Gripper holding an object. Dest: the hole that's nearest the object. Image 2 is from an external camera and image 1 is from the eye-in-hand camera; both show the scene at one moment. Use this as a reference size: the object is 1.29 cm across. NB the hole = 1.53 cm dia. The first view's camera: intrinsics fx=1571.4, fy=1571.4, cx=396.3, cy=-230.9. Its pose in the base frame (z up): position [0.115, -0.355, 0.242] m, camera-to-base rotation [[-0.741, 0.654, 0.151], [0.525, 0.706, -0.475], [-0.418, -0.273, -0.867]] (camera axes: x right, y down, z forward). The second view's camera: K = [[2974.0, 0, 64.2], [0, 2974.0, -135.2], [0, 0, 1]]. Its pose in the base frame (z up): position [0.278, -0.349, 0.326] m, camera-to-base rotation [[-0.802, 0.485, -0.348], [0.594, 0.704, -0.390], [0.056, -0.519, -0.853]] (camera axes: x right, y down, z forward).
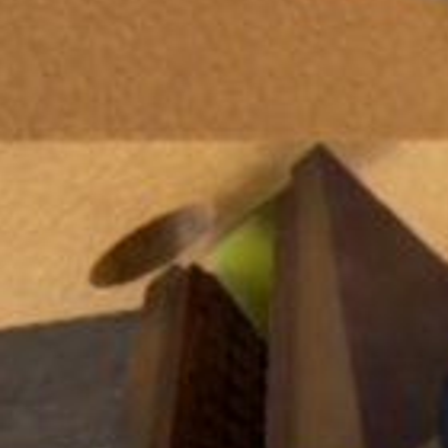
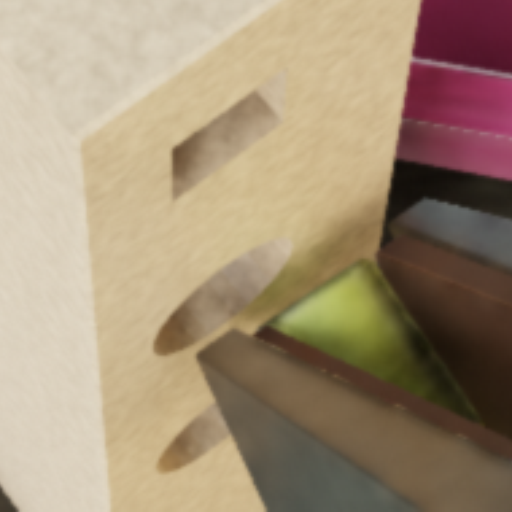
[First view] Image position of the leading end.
(248, 217)
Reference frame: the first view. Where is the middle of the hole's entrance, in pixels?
(153, 246)
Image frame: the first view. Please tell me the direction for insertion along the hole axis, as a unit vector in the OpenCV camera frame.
[-0.53, -0.71, 0.48]
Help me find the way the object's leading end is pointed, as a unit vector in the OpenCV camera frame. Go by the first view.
[-0.61, -0.76, 0.22]
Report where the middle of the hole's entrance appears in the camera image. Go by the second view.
(223, 296)
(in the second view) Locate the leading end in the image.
(308, 291)
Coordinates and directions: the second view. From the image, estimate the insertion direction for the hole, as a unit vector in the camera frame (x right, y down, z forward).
[-0.59, -0.70, 0.39]
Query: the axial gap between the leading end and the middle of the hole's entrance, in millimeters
2.3 mm
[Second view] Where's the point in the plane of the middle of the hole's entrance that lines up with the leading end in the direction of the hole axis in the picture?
(292, 272)
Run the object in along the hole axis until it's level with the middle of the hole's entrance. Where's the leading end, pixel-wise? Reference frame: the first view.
(238, 200)
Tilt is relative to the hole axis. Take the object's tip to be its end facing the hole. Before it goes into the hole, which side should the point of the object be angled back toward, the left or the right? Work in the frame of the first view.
It should be angled back toward the right.
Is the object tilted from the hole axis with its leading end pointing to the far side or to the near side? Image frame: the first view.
Near side
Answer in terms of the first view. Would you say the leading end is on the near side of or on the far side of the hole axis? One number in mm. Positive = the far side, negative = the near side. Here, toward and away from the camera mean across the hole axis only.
+1.8
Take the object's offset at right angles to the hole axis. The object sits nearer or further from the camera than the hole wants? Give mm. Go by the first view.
Further, 1.8 mm.
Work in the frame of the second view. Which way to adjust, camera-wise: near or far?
Near.
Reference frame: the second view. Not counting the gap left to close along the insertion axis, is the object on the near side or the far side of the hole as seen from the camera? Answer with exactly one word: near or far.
far
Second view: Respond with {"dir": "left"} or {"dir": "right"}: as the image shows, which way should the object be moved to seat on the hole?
{"dir": "left"}
